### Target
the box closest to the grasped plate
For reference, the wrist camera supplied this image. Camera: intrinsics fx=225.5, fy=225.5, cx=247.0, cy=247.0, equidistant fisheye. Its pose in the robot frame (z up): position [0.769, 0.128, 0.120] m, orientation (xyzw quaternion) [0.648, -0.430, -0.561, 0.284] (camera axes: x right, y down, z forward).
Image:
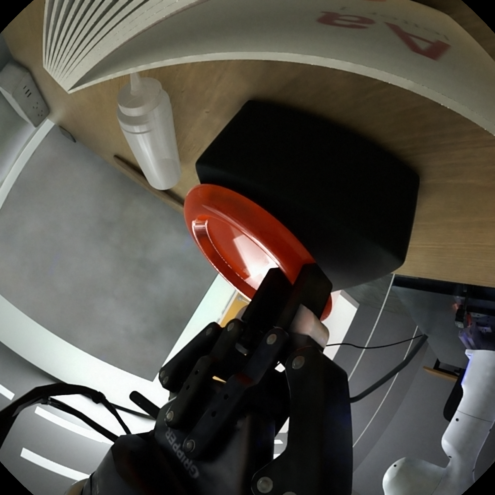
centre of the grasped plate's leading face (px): (251, 261)

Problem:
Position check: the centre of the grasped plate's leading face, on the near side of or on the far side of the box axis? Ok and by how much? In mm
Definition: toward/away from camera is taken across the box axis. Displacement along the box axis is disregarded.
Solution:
Unclear from this view: somewhere between 13.0 mm to the near side and 1.0 mm to the near side. A closer look or another angle would help.

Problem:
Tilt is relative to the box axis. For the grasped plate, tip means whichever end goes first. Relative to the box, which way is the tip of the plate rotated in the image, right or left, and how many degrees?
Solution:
Right, 12.4 degrees

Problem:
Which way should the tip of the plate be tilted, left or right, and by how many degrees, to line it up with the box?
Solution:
Left, 12.4 degrees
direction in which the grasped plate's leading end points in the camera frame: [0.65, -0.66, 0.38]

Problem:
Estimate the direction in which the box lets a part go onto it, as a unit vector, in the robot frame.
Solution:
[0.00, 0.00, -1.00]
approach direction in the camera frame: [0.48, -0.85, 0.21]

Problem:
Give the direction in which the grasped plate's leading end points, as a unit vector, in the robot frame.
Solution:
[-0.21, -0.21, -0.95]

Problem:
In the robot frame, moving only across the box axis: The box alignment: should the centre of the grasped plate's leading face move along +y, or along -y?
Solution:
-y

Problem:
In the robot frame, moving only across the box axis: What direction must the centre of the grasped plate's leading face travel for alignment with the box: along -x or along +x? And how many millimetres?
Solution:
Hard to tell from this view: probably between 5.0 mm -x and 8.0 mm +x. A closer look or another angle would help.
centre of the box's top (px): (283, 249)

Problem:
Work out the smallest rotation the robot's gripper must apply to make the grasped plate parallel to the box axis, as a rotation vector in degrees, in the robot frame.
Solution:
[12, -12, 0]
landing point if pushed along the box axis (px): (264, 238)
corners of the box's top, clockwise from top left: (181, 153), (418, 267), (328, 294), (226, 241)

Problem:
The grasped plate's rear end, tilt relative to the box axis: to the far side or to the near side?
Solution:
near side

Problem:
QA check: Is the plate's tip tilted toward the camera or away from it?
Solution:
The tip is tilted 12.1° away from the camera.
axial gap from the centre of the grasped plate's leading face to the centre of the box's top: 22.4 mm
